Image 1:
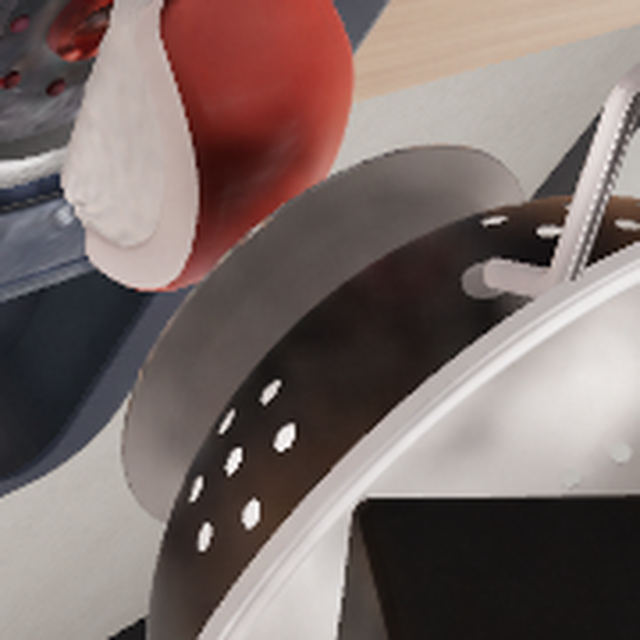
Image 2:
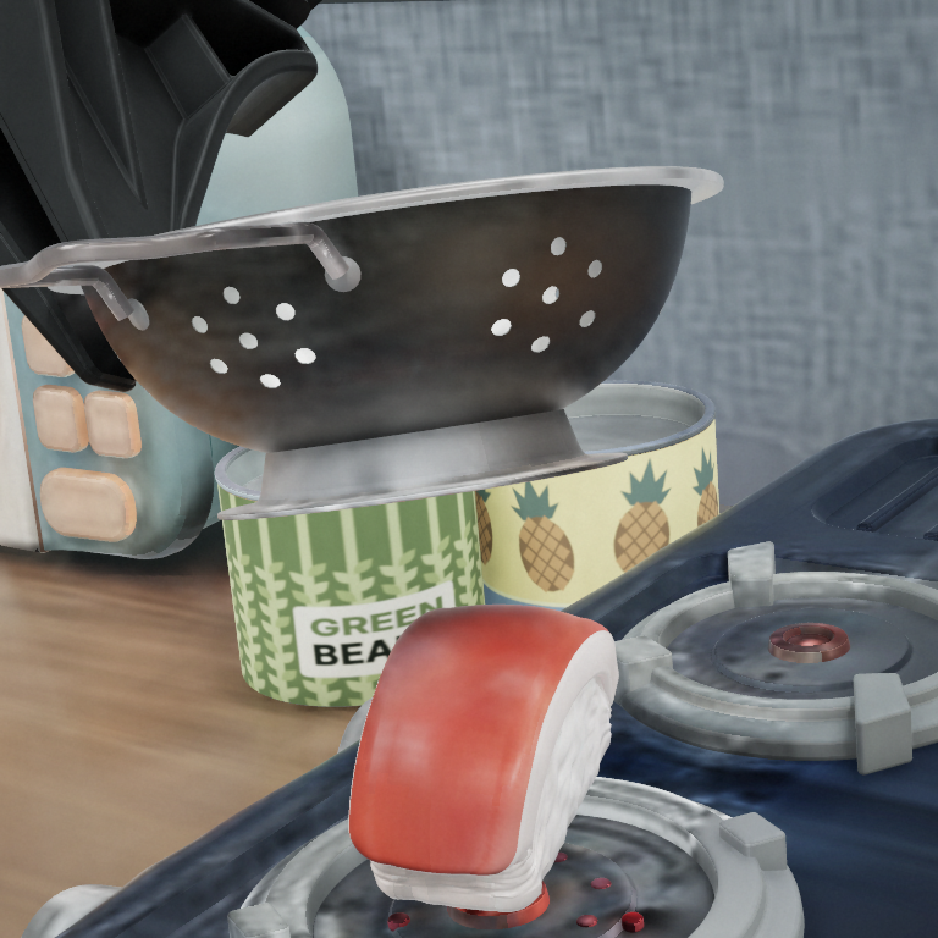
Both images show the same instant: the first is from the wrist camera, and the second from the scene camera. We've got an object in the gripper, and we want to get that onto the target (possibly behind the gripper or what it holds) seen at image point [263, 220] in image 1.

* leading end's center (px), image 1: (335, 342)
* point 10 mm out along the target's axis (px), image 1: (311, 276)
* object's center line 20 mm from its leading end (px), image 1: (437, 464)
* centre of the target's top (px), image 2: (467, 629)
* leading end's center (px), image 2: (423, 490)
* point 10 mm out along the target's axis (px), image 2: (461, 565)
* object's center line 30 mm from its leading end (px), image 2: (393, 287)
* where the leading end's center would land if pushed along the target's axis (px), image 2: (437, 617)
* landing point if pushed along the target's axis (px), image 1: (235, 222)
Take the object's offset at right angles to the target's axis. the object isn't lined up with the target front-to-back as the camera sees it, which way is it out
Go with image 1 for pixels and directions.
forward, toward the camera
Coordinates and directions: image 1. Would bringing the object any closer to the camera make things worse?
Yes
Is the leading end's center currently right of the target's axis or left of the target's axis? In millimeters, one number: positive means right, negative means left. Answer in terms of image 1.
-3.1
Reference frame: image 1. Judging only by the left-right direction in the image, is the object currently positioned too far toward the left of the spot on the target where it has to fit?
Yes
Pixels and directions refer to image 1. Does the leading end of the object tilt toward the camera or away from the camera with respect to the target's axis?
away
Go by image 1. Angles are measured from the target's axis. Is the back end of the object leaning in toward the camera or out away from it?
toward
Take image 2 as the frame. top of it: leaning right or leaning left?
left
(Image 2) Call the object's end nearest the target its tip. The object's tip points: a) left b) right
b
